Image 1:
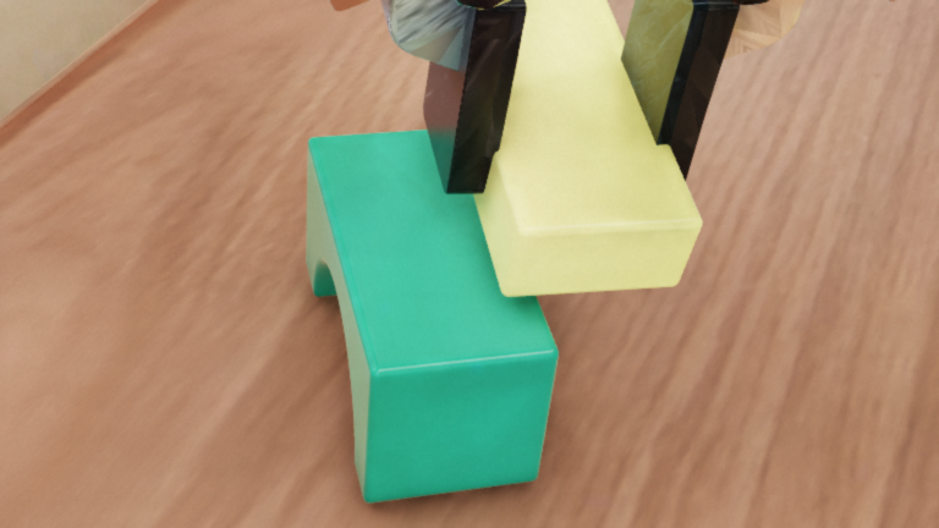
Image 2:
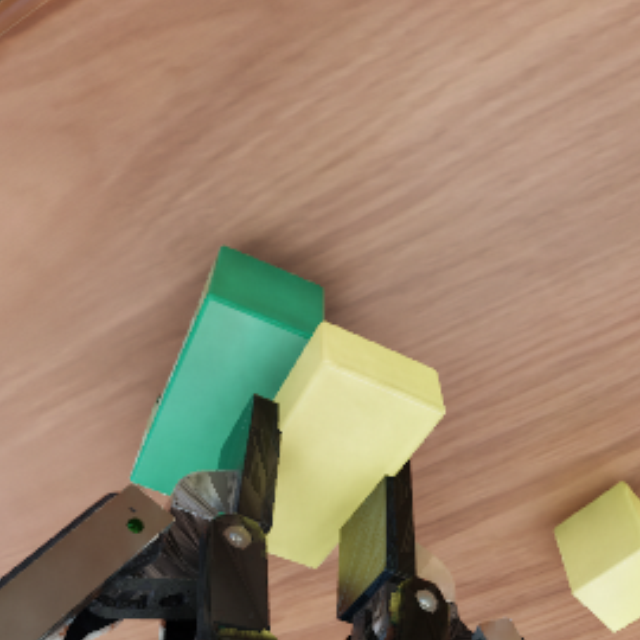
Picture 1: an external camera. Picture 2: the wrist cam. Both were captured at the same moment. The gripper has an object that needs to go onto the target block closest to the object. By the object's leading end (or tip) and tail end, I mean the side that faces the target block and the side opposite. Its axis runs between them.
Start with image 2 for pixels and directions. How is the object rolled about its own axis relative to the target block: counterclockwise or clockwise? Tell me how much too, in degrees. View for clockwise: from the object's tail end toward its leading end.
Clockwise, 1 degree
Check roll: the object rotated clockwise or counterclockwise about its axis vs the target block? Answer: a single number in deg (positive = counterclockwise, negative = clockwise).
-1
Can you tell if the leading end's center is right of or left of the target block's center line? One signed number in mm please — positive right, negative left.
24.6
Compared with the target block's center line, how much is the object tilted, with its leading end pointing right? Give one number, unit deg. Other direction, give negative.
1
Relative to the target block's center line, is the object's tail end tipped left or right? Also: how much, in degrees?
Left, 1 degree
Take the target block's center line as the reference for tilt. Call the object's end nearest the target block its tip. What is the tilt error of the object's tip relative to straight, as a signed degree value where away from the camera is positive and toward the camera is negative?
-7°
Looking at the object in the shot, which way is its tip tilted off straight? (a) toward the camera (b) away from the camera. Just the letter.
a
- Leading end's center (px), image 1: (545, 162)
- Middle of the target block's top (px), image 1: (423, 234)
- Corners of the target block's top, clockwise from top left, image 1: (307, 133), (469, 122), (560, 353), (366, 373)
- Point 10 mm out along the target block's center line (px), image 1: (427, 185)
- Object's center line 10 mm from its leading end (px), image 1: (556, 117)
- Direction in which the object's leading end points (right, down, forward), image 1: [-0.13, 0.69, 0.72]
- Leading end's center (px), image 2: (319, 435)
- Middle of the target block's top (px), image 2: (218, 417)
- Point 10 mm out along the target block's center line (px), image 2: (213, 442)
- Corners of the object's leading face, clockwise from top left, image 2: (321, 317), (438, 368), (316, 527), (216, 491)
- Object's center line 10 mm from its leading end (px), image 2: (317, 464)
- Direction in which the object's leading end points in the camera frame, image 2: [0.09, -0.67, 0.74]
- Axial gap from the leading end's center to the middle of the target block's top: 5.4 mm
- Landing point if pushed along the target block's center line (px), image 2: (319, 422)
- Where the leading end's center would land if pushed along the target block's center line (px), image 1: (542, 188)
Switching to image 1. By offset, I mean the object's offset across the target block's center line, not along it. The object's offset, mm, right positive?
18.7 mm
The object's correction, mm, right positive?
-18.7 mm
